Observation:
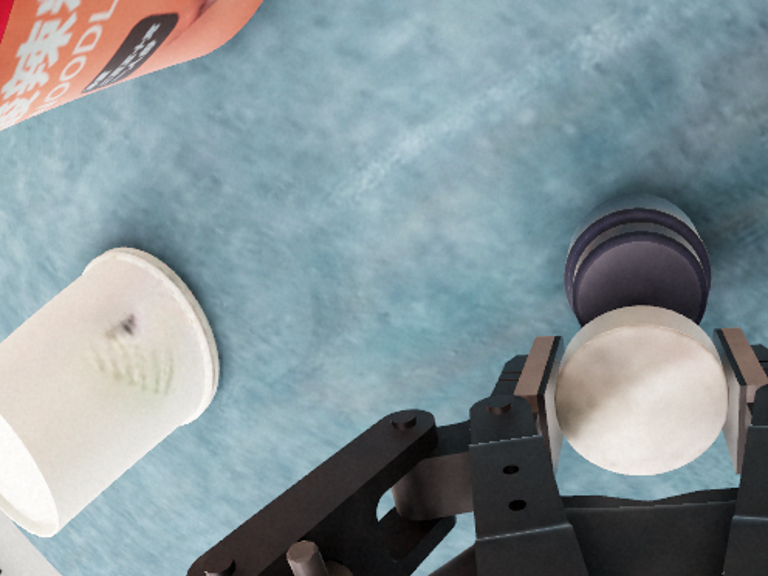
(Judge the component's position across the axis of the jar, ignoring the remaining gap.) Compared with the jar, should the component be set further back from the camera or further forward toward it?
Further forward

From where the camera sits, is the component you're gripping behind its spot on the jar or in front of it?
Behind

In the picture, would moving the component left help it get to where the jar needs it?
No

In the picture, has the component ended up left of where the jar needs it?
Yes

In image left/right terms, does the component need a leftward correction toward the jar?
No

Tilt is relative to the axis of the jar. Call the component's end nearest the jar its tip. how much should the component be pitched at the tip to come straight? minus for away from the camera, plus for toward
+2.8°

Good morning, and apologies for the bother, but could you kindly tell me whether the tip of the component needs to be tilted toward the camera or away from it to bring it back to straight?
Toward
